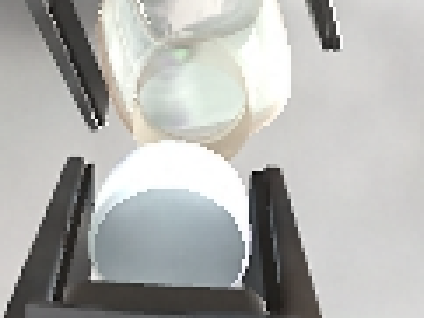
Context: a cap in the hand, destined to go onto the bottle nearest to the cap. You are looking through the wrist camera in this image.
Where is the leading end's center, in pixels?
(172, 208)

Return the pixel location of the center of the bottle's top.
(191, 120)

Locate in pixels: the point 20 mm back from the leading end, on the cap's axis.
(169, 251)

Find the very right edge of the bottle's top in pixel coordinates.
(251, 121)

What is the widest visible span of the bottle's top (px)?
120 px

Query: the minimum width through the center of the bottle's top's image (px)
108 px

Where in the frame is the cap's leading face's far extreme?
(170, 269)

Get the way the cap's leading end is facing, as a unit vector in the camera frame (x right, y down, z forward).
[0.06, -0.25, 0.97]

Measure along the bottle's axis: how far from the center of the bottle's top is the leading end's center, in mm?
26.6 mm

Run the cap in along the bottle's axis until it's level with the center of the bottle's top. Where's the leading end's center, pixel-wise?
(174, 162)

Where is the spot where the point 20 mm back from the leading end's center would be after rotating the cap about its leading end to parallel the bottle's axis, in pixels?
(169, 250)

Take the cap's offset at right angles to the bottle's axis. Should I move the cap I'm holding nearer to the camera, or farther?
I should move it nearer.

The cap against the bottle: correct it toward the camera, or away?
toward the camera

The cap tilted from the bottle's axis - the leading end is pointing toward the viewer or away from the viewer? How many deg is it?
toward, 1 deg
